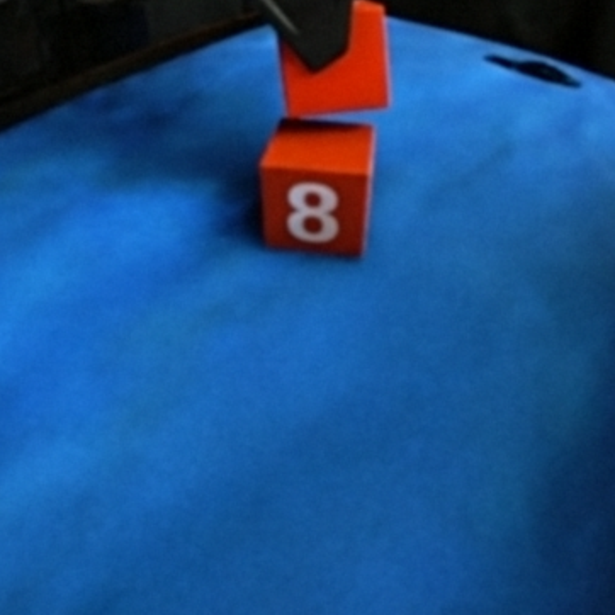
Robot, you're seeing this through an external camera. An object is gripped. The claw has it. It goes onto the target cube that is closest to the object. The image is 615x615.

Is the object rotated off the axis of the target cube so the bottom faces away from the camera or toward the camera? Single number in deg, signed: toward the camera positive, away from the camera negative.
8
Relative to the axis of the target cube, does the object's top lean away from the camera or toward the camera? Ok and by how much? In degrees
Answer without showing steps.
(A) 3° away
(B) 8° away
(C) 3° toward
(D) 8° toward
B
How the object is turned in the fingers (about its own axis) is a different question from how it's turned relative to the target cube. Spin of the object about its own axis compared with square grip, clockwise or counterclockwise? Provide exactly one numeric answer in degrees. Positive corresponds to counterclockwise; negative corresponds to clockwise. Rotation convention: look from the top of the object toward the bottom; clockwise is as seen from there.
11
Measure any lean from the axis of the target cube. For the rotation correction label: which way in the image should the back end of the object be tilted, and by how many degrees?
Right, 5°
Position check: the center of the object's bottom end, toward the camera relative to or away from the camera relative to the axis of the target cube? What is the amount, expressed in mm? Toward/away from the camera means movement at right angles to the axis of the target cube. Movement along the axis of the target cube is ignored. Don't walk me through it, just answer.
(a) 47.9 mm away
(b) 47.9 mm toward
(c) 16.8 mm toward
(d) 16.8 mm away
d
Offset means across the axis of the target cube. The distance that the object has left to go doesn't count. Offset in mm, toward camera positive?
-16.8 mm
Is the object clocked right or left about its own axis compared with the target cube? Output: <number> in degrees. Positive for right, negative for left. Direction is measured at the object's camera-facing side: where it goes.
14
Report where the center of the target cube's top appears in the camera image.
(320, 141)
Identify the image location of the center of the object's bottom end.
(333, 100)
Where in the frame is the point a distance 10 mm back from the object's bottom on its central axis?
(330, 69)
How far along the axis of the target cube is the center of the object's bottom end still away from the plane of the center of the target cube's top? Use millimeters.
5.5 mm
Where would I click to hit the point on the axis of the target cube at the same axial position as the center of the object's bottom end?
(320, 124)
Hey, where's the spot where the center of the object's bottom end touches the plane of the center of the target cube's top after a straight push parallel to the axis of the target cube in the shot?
(332, 116)
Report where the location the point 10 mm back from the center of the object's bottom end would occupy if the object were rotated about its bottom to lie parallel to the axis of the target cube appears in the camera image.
(333, 70)
